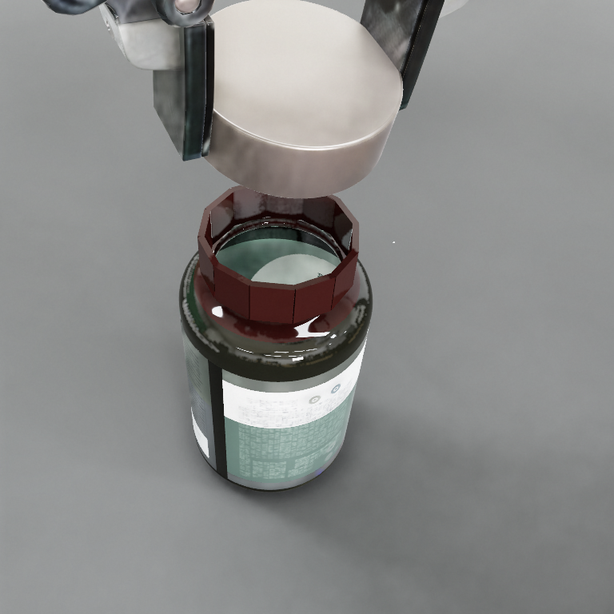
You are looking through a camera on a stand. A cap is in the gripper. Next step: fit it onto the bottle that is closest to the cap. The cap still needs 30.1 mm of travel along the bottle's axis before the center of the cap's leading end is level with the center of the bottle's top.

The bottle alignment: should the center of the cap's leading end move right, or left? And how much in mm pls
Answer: 0.5 mm left
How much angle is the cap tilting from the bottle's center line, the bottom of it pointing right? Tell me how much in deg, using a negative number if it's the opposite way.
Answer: -6
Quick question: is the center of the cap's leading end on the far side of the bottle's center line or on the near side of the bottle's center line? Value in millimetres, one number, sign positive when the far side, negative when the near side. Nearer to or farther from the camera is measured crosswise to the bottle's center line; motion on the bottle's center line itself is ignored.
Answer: 10.8
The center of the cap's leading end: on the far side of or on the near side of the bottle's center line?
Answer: Far side
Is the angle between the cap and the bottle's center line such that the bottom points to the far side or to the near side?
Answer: Far side
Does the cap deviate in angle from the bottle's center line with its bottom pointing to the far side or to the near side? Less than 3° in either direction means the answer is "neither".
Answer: Far side
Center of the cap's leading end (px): (287, 120)
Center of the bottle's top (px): (279, 229)
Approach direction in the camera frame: [-0.07, 0.65, 0.76]
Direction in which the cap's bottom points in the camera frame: [-0.17, 0.50, 0.85]
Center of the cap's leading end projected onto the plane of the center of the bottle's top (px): (282, 205)
